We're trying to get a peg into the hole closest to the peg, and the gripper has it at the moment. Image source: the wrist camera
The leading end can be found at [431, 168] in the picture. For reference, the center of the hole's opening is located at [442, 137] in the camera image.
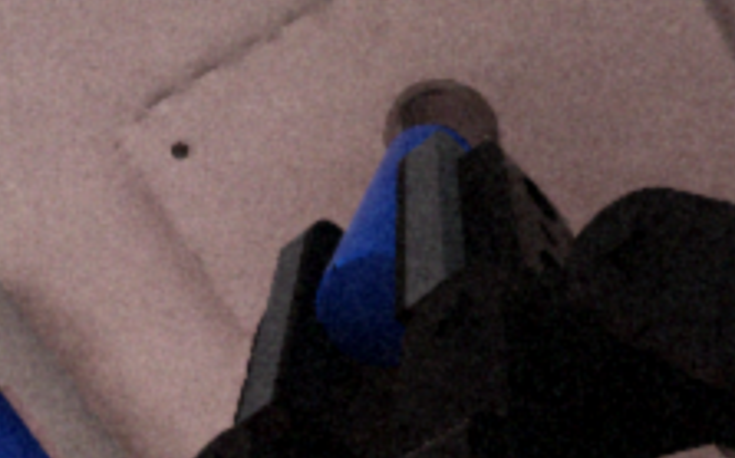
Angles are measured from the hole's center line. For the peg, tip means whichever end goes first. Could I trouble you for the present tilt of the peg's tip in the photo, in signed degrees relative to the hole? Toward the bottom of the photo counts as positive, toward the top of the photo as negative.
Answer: -7°

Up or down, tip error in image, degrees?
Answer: Up 7°

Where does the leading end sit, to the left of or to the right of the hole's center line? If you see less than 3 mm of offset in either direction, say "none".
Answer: none

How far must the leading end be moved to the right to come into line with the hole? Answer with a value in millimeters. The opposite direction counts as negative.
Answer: 0

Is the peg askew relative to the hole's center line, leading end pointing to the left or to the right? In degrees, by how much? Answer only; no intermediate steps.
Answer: Right, 3 degrees

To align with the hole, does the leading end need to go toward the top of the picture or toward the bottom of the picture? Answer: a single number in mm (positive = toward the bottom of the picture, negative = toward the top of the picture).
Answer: 0
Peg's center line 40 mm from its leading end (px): [393, 276]
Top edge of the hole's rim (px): [441, 93]
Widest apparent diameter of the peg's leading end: 96 px
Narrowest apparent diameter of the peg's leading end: 89 px
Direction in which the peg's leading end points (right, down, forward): [0.10, -0.35, 0.93]
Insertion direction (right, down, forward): [0.04, -0.24, 0.97]
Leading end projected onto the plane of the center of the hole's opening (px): [439, 136]
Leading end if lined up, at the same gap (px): [433, 169]
